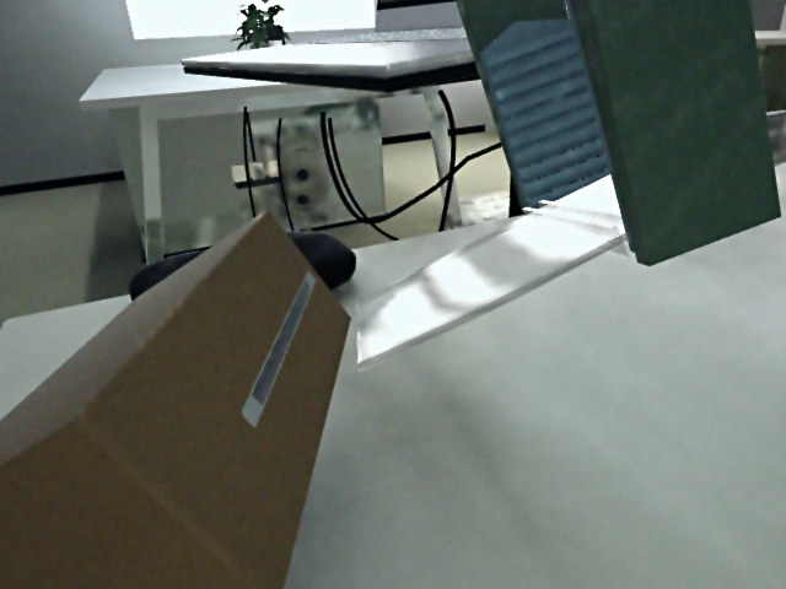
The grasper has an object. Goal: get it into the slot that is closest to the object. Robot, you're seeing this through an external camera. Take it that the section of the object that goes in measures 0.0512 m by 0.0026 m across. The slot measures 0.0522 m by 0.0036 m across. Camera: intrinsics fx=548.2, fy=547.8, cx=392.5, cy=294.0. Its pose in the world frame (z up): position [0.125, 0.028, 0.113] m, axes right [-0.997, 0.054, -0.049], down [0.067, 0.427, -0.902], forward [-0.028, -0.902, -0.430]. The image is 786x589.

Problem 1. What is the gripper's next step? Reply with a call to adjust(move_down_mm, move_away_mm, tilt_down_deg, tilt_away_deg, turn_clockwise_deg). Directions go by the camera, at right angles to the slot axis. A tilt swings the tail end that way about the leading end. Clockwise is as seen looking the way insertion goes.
adjust(-7.6, -1.5, -4, -14, -8)
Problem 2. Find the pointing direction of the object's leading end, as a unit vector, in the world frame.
[0.92, 0.12, -0.37]
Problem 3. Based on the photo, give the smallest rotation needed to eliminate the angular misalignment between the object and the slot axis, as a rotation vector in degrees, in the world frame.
[-5, 9, -10]
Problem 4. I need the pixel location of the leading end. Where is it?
(355, 331)
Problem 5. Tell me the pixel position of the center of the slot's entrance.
(287, 331)
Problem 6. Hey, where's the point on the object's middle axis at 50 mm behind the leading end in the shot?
(558, 230)
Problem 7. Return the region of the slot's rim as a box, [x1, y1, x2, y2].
[254, 283, 310, 398]
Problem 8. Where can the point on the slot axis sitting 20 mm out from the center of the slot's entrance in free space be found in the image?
(360, 288)
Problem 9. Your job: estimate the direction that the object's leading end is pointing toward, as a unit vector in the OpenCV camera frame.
[-0.90, 0.45, 0.02]
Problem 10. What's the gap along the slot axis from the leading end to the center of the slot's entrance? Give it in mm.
13 mm
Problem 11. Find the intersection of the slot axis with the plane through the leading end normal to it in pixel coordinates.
(335, 302)
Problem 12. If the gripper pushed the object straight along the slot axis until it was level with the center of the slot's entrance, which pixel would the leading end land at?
(307, 358)
